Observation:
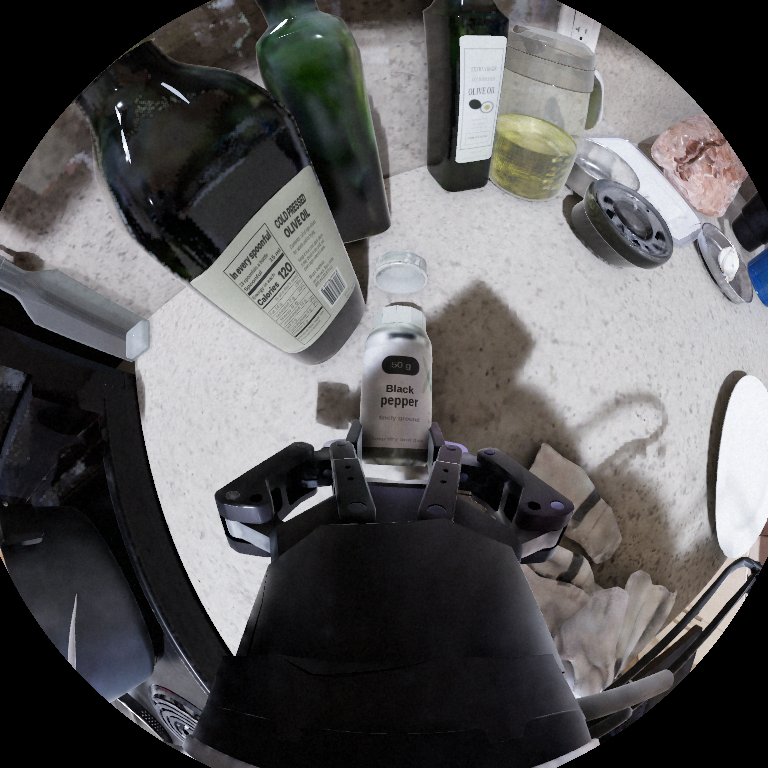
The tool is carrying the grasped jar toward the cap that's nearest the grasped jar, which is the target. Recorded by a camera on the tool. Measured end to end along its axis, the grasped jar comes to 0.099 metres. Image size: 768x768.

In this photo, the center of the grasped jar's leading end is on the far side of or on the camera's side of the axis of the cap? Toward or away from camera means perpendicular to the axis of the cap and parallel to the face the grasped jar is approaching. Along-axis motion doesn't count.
Camera's side
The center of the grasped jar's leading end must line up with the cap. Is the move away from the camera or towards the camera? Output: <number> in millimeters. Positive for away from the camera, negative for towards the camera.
4
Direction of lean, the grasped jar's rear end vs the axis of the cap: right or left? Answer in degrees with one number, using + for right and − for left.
0.4
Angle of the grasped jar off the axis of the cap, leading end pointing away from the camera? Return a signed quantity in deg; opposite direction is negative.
0.6
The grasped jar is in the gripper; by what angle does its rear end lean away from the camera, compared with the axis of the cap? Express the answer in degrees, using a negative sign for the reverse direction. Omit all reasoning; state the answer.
-0.6
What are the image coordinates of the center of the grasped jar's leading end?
[399, 318]
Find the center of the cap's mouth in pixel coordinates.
[400, 279]
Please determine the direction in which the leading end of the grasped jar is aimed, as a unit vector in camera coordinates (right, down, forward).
[0.05, -0.96, 0.26]
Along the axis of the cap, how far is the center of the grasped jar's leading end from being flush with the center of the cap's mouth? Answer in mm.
37 mm
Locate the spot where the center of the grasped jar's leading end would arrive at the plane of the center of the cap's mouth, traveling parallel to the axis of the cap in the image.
[400, 276]
